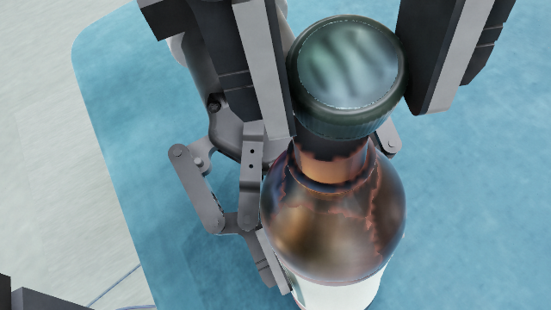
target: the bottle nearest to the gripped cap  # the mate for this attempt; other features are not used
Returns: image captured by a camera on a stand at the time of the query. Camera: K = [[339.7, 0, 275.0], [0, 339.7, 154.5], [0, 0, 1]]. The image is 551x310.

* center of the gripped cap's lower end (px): x=340, y=92
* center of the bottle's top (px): x=329, y=129
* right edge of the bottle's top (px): x=369, y=128
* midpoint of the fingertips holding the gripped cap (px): x=347, y=81
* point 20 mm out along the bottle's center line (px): x=329, y=85
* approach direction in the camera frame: [0.14, 0.56, 0.82]
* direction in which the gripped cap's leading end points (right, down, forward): [0.09, 0.27, 0.96]
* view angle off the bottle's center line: 38 degrees
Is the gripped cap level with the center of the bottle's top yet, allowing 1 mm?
no
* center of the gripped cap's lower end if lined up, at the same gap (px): x=329, y=87
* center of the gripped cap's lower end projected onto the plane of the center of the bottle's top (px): x=339, y=134
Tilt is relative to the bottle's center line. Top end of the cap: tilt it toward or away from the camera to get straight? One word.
away
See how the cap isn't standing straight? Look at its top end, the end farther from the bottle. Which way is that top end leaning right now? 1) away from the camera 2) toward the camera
2
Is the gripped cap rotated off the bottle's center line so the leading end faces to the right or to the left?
left
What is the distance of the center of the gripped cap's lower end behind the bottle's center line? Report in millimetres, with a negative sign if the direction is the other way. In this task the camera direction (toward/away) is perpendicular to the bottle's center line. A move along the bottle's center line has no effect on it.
-2
